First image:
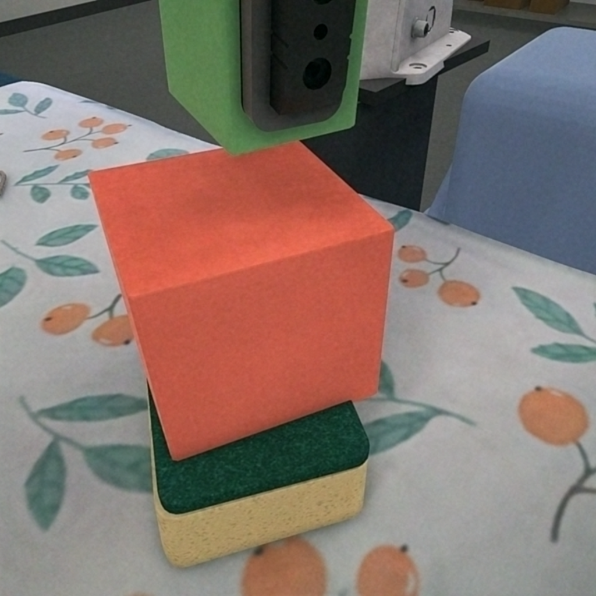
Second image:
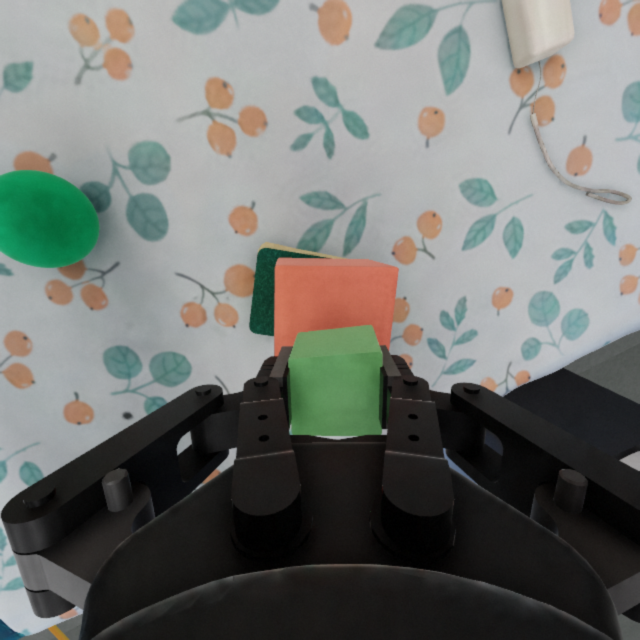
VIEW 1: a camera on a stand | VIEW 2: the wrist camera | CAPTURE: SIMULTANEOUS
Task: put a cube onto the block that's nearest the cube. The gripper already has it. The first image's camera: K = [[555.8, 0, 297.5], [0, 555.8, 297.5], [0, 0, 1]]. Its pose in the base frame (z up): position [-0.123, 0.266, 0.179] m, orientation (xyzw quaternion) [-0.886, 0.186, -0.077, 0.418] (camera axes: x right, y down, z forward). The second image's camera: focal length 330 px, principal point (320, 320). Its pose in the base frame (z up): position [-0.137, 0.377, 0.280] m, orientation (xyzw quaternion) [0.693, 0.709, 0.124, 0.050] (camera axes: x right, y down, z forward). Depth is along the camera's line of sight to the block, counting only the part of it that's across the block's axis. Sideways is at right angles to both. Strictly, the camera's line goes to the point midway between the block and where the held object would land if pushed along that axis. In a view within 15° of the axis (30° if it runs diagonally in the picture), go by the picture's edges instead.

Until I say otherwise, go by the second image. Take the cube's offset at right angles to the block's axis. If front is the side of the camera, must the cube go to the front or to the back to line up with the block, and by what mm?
To the front, 8 mm.
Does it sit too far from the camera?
Yes.
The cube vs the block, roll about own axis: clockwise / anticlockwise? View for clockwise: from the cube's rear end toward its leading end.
anticlockwise
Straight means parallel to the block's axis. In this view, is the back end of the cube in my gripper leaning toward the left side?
Yes
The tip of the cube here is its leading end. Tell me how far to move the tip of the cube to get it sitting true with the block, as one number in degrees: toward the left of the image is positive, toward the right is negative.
6°
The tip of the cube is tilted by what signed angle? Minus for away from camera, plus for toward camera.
-4°
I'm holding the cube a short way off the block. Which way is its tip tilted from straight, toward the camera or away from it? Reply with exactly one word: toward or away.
away
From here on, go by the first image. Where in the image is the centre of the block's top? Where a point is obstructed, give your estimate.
(227, 197)
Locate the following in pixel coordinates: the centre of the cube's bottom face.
(259, 109)
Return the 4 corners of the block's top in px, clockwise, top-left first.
(86, 171), (294, 131), (397, 227), (123, 300)
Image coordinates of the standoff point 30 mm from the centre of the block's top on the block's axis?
(215, 93)
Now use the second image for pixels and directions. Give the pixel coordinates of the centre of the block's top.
(335, 328)
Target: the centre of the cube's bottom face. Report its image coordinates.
(335, 360)
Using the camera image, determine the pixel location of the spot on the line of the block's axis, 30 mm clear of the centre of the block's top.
(343, 344)
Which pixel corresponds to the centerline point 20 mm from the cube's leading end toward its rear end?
(336, 376)
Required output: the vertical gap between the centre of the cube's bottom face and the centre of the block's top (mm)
25 mm
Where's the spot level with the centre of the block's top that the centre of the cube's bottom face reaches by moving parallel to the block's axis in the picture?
(328, 345)
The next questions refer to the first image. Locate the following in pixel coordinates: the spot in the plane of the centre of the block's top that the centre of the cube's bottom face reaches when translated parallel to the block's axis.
(265, 194)
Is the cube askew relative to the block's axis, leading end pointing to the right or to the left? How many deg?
left, 2°
